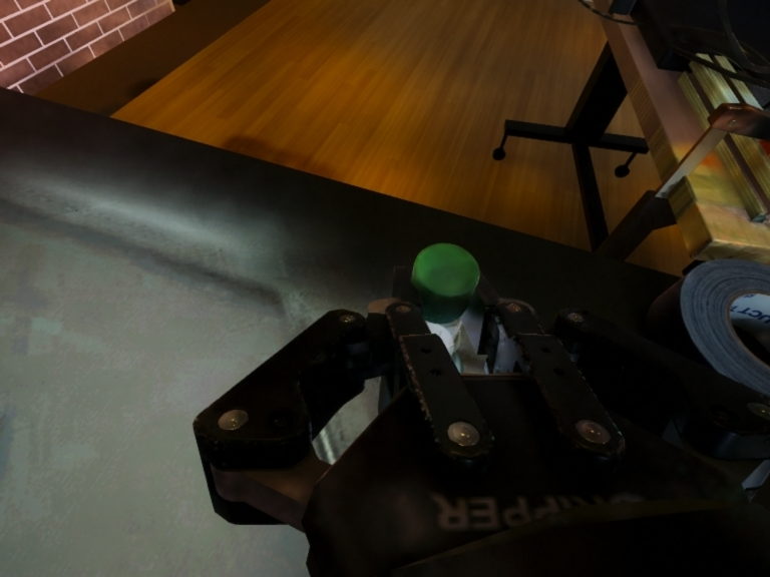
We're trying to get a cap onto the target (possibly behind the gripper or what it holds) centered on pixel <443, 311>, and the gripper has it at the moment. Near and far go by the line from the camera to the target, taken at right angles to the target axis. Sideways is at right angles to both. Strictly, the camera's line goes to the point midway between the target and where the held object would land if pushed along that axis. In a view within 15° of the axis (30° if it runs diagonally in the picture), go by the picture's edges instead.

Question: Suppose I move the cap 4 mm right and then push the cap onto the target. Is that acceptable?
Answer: Yes. It's already straight, so go ahead.
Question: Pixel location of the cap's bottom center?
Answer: (437, 298)
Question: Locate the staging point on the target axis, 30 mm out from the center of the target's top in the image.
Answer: (457, 271)
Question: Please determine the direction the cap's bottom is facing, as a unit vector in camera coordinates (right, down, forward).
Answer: [-0.04, 0.53, 0.85]
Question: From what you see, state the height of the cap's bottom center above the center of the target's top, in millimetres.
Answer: 8 mm
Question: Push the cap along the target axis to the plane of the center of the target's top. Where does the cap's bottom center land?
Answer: (434, 308)
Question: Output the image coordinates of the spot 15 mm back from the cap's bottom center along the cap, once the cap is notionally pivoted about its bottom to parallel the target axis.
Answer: (444, 278)
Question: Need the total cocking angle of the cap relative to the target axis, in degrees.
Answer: 2°
